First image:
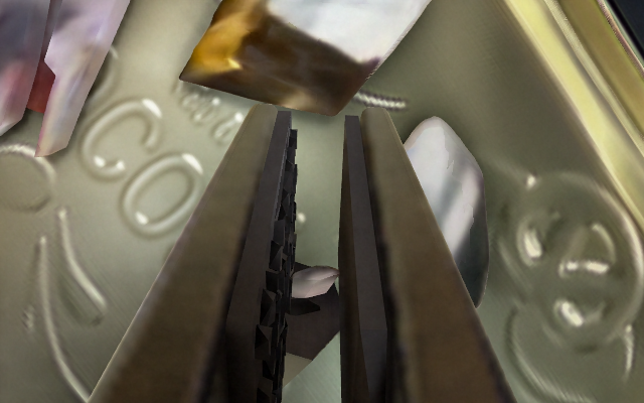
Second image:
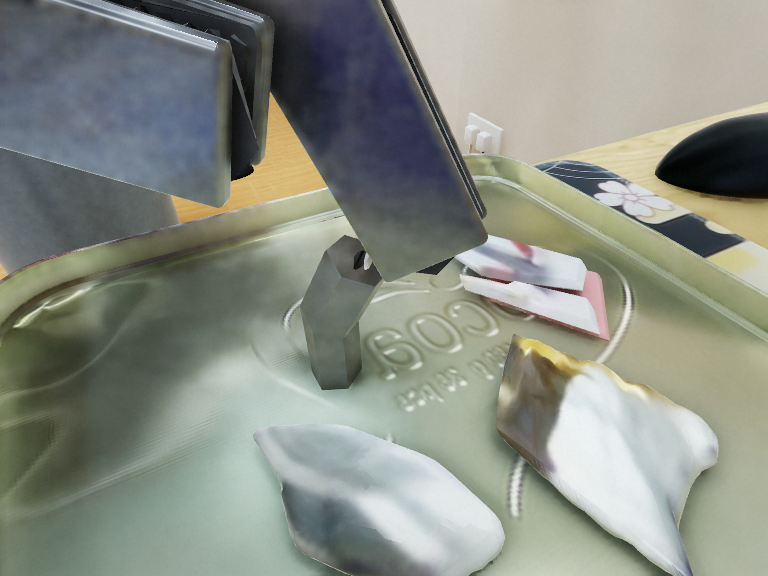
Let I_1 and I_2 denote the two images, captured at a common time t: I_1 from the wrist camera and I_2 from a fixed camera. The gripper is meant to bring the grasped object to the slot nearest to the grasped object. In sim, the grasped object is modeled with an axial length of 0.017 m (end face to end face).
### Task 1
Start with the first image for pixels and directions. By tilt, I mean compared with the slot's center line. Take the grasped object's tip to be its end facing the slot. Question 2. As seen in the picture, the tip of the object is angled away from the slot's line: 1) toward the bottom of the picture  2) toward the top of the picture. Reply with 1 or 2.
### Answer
2
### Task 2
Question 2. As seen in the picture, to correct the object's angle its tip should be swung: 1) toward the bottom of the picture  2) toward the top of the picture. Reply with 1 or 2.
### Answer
1
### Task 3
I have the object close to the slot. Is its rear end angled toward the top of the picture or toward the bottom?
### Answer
Bottom
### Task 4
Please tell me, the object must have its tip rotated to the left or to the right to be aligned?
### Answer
To the left.
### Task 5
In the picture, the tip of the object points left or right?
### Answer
right
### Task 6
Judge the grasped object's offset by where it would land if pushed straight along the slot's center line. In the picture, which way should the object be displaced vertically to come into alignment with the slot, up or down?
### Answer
Down
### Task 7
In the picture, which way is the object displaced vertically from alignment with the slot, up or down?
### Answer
Up
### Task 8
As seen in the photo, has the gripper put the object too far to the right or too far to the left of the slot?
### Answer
It has put it too far to the right.
